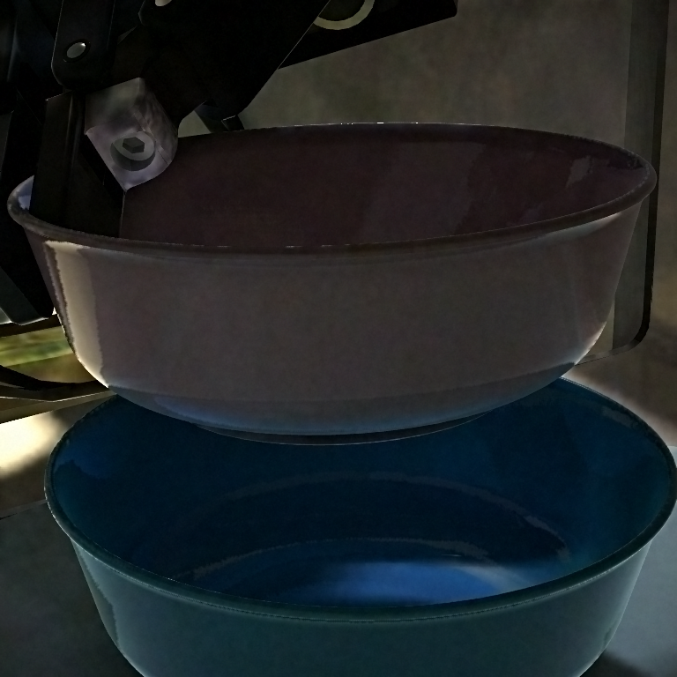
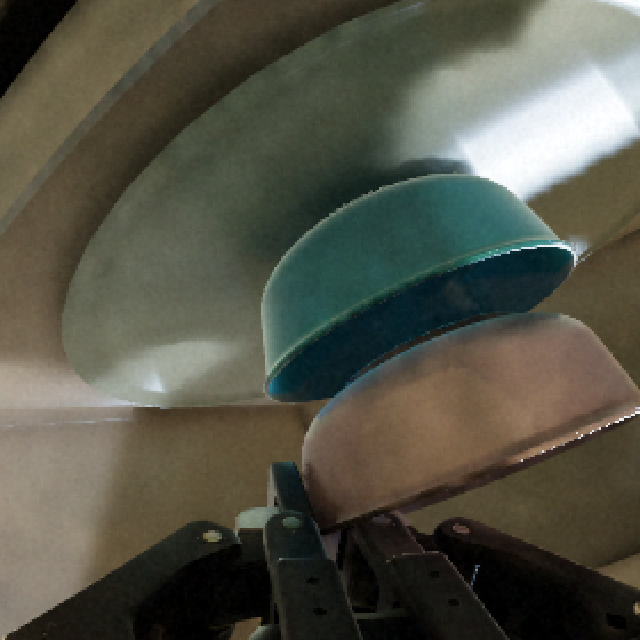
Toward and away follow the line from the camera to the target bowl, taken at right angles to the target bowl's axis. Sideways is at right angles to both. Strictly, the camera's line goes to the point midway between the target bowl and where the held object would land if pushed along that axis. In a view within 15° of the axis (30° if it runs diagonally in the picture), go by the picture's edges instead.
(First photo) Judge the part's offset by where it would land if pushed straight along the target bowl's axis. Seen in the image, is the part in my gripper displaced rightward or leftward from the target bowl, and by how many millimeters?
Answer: Leftward, 3.7 mm
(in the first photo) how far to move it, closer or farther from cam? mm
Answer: closer, 7.9 mm
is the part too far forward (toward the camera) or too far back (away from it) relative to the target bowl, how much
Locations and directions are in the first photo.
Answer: too far back, 7.9 mm
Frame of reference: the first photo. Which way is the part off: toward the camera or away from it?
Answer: Away from the camera, 7.9 mm.
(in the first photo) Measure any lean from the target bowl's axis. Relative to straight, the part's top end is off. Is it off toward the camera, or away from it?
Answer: away
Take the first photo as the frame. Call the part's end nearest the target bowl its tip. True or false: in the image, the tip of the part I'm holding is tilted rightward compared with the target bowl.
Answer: True
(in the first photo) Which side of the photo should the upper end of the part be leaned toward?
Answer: The right.
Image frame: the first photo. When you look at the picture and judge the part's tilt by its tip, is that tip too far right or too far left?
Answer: The tip is too far right.
